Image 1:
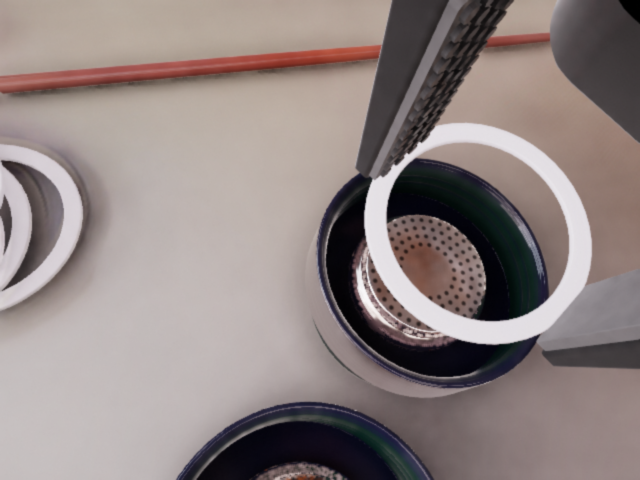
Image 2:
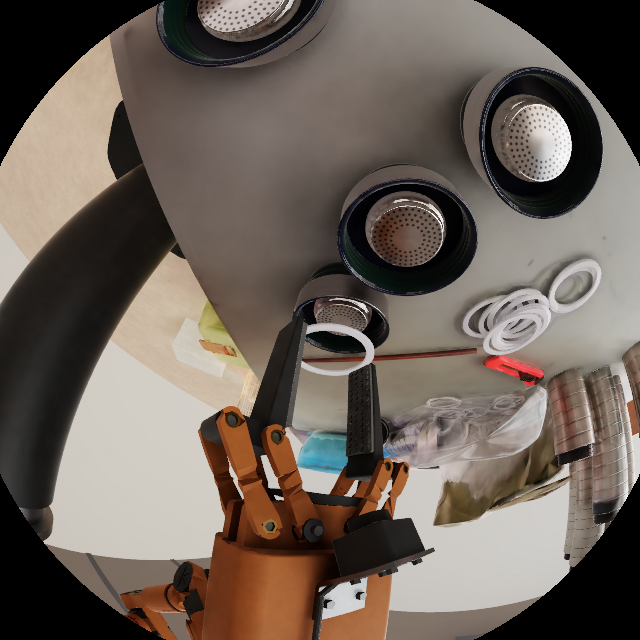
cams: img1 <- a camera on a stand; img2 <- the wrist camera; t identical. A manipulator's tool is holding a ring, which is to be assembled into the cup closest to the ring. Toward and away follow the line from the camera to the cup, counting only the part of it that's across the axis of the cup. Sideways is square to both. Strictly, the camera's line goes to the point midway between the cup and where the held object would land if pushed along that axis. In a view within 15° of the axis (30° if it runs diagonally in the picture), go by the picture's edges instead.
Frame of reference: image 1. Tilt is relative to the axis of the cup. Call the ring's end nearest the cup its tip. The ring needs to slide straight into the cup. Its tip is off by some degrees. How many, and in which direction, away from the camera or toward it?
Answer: 6.8 degrees, away from the camera.
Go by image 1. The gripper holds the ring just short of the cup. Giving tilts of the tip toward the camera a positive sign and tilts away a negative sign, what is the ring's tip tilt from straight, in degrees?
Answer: -6.8°
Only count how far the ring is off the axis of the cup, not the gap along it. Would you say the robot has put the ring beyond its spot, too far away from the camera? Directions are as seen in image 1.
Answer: Yes
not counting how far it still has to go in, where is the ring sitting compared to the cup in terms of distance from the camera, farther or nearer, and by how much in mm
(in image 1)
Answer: farther, 5.9 mm
